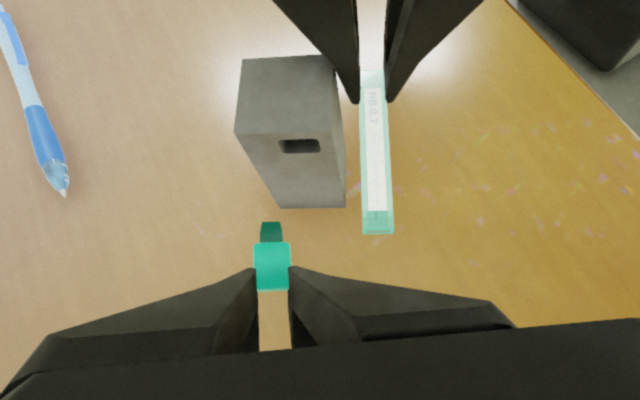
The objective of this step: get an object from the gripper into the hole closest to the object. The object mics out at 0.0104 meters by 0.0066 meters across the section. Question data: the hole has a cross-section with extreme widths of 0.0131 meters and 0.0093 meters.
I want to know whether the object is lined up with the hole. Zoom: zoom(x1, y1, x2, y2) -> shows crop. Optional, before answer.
zoom(150, 80, 400, 330)
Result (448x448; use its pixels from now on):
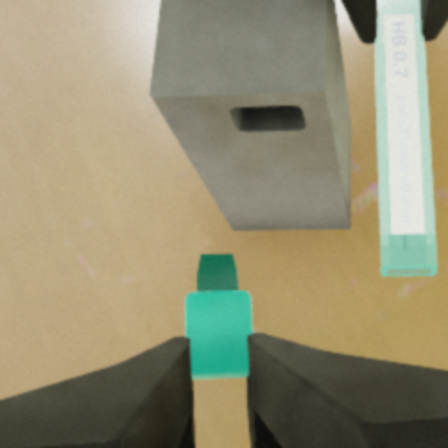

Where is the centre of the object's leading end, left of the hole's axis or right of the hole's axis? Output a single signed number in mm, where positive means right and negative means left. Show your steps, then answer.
Leading end at [216, 256], hole at [268, 119]
Gap along the axis ≈ 27.3 mm
Pushed straight in, it lands at [227, 108]
Its miss has a component of 41.1 px left
Scale that way ≈ 5.62 px/mm
Offset = 41.1 / 5.62 = 7.3 mm
Answer: -7.3

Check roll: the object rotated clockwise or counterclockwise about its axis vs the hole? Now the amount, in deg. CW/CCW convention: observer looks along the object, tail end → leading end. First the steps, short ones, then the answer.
Across its leading end, its midline runs from [198, 256] to [234, 255]
Matched to the hole, that would run from [199, 258] to [234, 254]
So it's rolled about 13° clockwise
Answer: 13 degrees clockwise

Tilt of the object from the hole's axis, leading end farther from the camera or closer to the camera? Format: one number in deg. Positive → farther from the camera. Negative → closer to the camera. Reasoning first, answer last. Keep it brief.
If it were straight, the object would be seen about 72° from end-on
It's seen about 71° from end-on
Its tail end leans 72 - 71 = 1° closer to the camera, so its leading end points farther from the camera
Answer: 1

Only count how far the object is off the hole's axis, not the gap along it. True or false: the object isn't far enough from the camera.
True

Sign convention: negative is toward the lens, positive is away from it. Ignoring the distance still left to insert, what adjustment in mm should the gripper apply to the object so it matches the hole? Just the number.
2.6

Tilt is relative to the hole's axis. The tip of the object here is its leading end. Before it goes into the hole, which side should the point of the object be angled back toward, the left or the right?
It should be angled back toward the right.

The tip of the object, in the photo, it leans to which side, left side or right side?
left
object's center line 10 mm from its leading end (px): [218, 316]
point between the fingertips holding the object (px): [219, 372]
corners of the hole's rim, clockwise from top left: [227, 107], [301, 105], [307, 130], [238, 132]
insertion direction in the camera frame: [0.03, -0.93, 0.36]
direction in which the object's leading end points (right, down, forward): [-0.07, -0.93, 0.37]
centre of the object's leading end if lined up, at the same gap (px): [260, 263]
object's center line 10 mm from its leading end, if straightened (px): [212, 316]
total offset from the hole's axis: 7.8 mm
